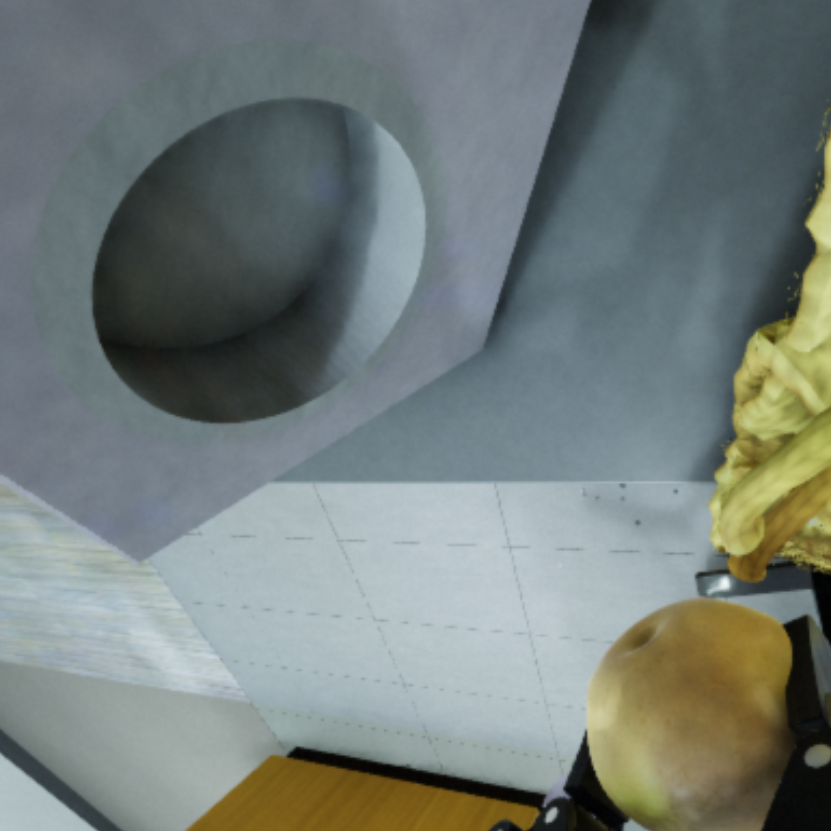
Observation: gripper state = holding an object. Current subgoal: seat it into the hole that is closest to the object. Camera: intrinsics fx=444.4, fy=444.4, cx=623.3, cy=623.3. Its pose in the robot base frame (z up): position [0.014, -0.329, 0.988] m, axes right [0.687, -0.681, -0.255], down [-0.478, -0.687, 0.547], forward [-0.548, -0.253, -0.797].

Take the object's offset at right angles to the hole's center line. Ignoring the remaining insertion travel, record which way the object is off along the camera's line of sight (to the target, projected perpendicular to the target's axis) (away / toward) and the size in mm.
Away, 8.2 mm
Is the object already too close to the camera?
No
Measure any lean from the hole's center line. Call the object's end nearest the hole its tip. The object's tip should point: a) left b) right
a
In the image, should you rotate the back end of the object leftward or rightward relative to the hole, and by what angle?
Rightward, 6°
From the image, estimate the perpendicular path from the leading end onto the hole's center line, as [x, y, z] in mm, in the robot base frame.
[3.8, 0.0, 7.4]
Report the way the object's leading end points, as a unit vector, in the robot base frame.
[0.09, 0.99, -0.06]
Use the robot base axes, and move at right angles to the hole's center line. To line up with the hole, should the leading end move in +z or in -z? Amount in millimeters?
+z, 7.4 mm
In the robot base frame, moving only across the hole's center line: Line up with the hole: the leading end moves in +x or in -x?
+x
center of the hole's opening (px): [297, 297]
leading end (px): [638, 635]
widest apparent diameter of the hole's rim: 364 px
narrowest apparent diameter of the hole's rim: 290 px
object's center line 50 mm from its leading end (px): [737, 761]
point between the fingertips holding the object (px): [706, 671]
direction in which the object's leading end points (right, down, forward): [-0.60, -0.76, -0.26]
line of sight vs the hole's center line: 59°
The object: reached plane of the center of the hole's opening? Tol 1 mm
no
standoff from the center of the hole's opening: 99.4 mm
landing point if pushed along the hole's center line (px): [321, 314]
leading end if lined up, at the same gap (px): [642, 644]
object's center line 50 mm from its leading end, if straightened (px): [751, 749]
